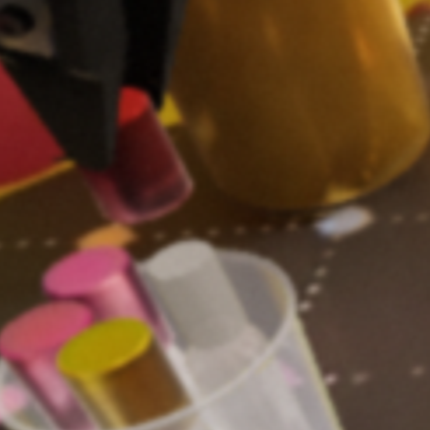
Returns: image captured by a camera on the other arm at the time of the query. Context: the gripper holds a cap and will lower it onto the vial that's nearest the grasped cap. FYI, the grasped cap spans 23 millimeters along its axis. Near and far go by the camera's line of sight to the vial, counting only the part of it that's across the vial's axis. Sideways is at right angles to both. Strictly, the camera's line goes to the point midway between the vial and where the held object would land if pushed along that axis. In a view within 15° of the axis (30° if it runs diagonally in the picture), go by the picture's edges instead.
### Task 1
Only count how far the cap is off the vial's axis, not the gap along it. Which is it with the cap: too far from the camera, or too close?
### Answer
Too far from the camera, 6.1 mm.
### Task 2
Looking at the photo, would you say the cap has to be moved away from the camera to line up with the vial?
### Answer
No
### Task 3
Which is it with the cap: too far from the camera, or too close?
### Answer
Too far from the camera, 6.1 mm.
